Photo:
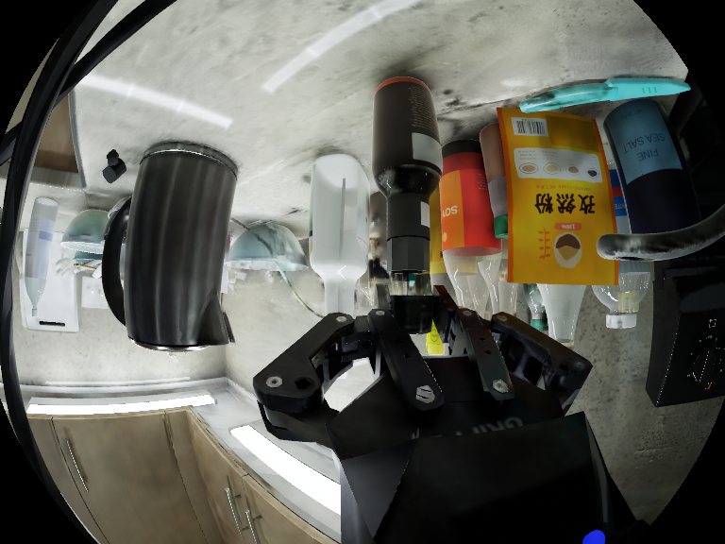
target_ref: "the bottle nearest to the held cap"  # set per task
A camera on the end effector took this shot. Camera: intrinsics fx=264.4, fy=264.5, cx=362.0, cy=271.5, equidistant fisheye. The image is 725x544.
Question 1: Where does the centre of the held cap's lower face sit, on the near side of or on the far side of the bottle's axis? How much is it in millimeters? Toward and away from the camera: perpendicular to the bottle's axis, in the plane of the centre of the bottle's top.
Can't tell exactly from this view: somewhere between 17.0 mm to the near side and 12.0 mm to the far side. I'd look again from closer, or from another side.
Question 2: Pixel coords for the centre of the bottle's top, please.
(408, 271)
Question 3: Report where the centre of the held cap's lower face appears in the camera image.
(408, 294)
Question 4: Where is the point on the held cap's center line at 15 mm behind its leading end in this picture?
(407, 317)
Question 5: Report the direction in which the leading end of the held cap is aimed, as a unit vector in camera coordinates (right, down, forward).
[0.01, -1.00, 0.07]
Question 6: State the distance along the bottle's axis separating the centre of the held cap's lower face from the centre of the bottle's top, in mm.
15.3
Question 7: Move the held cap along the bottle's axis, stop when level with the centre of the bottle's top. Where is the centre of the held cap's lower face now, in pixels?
(408, 271)
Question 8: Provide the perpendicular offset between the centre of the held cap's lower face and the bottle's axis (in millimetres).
0.2
